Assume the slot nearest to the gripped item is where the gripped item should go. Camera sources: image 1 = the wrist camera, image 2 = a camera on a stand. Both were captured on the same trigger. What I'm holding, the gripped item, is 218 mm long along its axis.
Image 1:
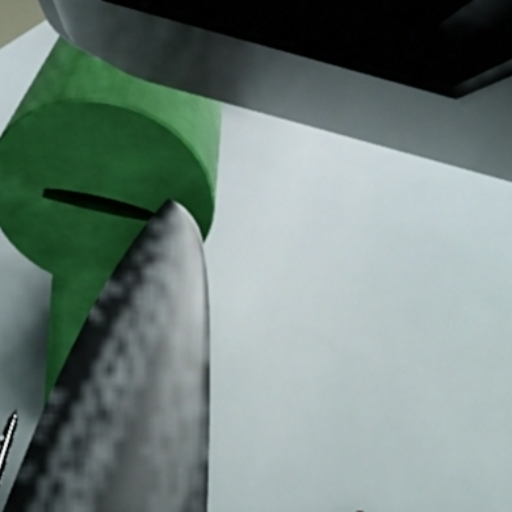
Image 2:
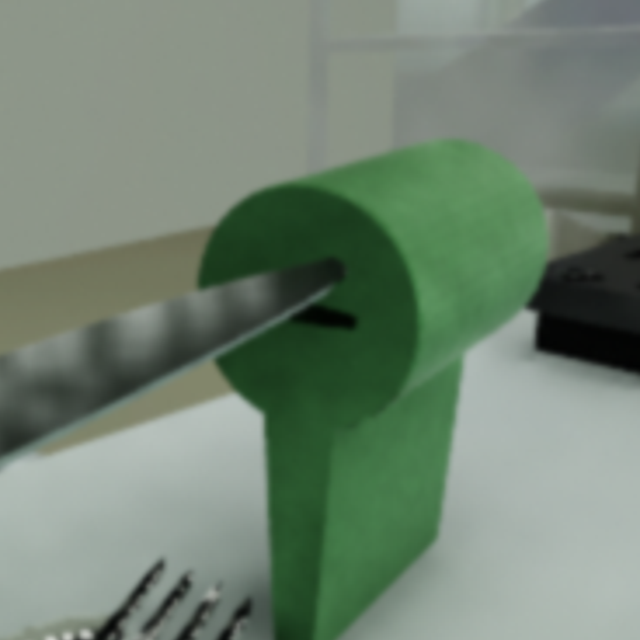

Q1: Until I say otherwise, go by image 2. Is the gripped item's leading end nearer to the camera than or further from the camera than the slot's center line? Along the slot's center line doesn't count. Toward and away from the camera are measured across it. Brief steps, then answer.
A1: Image 2: leading end at [337, 261], slot at [299, 312]
Image 1: leading end at [175, 202], slot at [98, 204]
Let g be the gap along the axis, d the offset away from image 2's camera, and s the offset downward in image 2
s ≈ -4.1 mm
In image 2 it looks -7.0 mm out along the axis: 0.55 g + 0.84 d + 0.02 s = -7.0
In image 1 it looks 9.9 mm across the axis (right is positive): -0.82 d + 0.57 s = 9.9
Solving: g = 10.2 mm, d = -14.9 mm
Answer: Nearer
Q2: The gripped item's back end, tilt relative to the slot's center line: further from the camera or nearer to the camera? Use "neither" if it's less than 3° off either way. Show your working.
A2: If it were straight, the gripped item would be seen about 30° from end-on
It's seen about 32° from end-on
Its back end leans 32 - 30 = 2° further from the camera, so its leading end points nearer to the camera
Answer: neither
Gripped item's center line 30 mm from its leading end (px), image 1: [140, 375]
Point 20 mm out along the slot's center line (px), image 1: [71, 291]
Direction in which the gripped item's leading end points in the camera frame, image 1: [0.12, -0.58, 0.81]
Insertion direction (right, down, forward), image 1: [0.10, -0.57, 0.81]
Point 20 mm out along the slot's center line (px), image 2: [221, 350]
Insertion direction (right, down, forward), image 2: [0.63, -0.31, 0.71]
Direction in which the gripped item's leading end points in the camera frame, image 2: [0.65, -0.32, 0.69]
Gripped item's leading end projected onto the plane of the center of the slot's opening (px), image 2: [374, 245]
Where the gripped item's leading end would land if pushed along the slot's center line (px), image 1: [182, 162]
